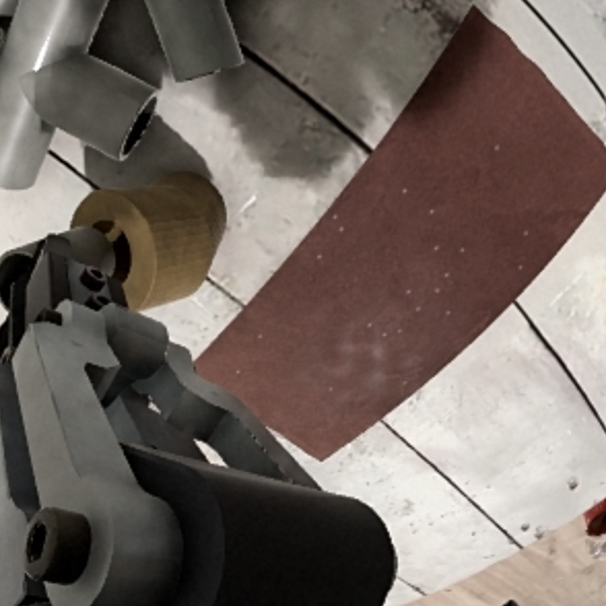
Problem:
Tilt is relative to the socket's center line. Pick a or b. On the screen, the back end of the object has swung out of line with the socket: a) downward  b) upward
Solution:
a
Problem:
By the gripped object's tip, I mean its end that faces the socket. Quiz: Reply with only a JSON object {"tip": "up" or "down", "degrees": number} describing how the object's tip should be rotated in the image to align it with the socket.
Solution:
{"tip": "down", "degrees": 7}
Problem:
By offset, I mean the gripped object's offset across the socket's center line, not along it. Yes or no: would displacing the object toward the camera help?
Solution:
Yes
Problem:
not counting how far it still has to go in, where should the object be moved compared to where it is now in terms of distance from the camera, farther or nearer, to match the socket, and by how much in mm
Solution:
nearer, 2.7 mm
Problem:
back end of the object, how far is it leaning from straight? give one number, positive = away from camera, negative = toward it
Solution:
-20°
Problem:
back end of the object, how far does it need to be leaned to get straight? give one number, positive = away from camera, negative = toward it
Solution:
+20°
